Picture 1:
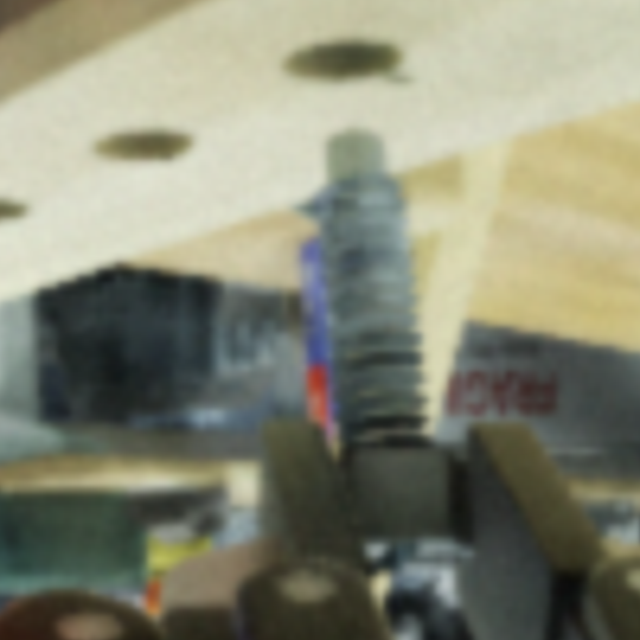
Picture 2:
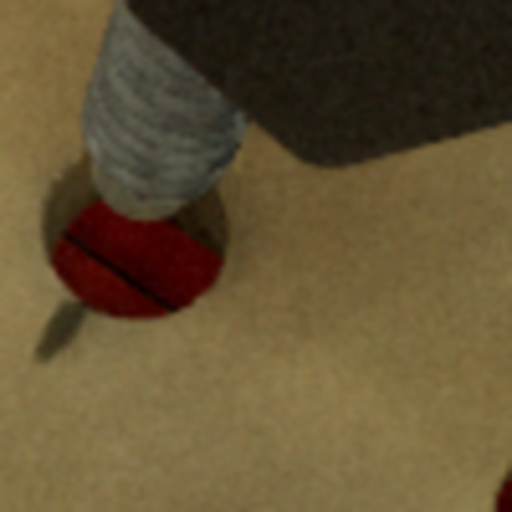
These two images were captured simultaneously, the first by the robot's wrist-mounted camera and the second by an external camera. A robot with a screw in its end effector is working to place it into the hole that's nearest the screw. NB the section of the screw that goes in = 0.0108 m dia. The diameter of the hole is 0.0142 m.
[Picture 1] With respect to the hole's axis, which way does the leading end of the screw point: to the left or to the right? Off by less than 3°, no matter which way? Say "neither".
neither
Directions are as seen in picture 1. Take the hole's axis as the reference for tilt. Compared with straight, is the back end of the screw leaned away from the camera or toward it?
Toward the camera
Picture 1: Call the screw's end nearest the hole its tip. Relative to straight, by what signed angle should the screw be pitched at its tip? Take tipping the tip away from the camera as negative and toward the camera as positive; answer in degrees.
+9.6°
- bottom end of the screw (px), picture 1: [353, 140]
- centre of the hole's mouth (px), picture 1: [344, 62]
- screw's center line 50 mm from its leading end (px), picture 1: [393, 548]
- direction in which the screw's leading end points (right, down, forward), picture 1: [-0.03, -0.98, 0.20]
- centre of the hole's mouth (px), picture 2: [136, 228]
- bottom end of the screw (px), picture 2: [140, 176]
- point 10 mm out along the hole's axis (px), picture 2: [134, 176]
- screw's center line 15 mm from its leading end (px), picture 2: [177, 82]
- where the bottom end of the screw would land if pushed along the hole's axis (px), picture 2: [142, 230]
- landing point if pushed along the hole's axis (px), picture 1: [346, 61]
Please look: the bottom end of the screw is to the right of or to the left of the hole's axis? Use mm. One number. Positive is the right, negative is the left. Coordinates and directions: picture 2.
0.5
